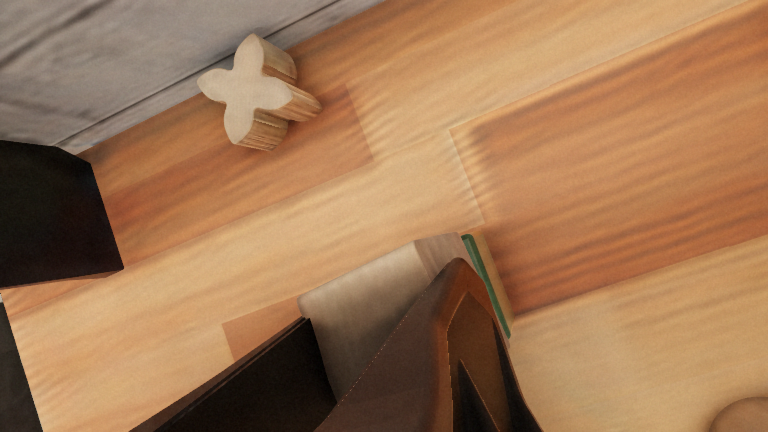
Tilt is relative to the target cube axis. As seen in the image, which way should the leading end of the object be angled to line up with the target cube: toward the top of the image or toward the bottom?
bottom

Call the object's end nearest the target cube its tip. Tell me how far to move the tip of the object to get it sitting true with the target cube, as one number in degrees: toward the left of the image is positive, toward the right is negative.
9°

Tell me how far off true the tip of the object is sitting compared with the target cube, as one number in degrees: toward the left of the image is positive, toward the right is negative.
-9°

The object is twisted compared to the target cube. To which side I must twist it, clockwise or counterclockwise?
Clockwise

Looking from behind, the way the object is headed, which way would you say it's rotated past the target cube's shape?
Counterclockwise.

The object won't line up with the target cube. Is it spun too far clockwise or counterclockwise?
It's spun 4° too far counterclockwise.
